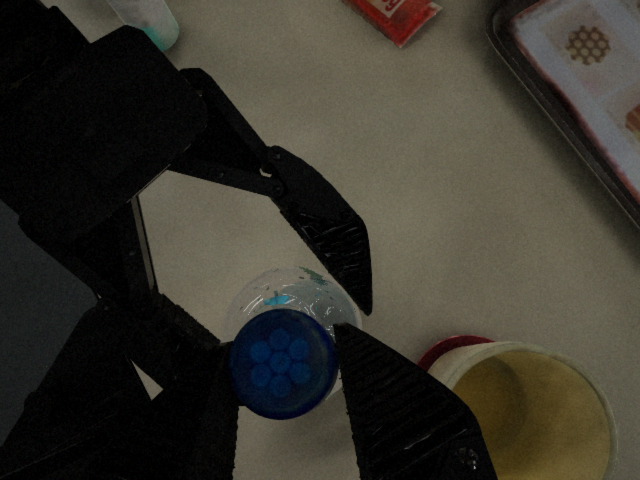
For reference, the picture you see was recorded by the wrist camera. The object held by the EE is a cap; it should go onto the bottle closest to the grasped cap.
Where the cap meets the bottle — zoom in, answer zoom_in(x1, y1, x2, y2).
zoom_in(190, 280, 370, 460)
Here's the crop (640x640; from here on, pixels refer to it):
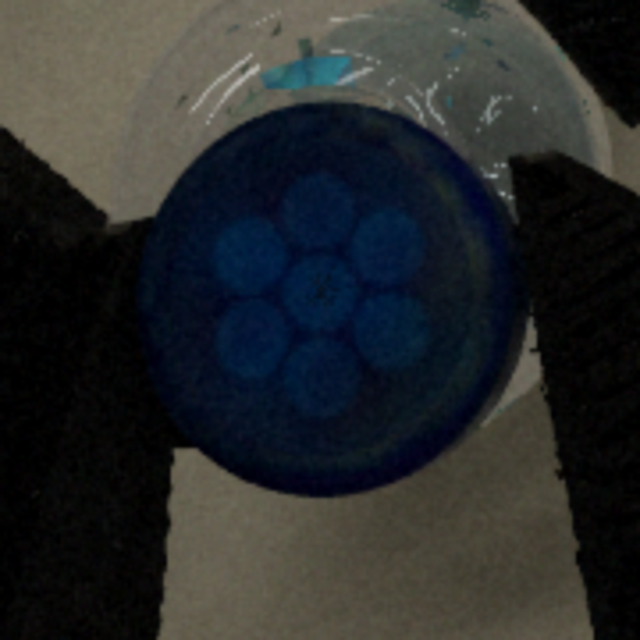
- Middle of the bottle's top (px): [305, 215]
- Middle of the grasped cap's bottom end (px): [352, 294]
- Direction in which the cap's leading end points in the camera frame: [0.09, 0.27, 0.96]
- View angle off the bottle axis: 9.7 degrees
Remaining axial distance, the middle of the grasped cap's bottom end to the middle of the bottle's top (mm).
Hard to tell when looking along the axis: probably 9 to 26 mm. A look from the side would settle it.
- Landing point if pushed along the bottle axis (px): [372, 280]
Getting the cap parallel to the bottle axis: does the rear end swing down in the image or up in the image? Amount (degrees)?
5.7 degrees down
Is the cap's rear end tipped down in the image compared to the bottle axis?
No
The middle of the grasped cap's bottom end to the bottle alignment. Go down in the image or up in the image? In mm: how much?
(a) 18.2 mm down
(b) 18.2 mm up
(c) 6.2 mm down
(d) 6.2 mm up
d
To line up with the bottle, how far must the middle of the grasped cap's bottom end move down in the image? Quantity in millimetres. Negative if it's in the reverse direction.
-6.2
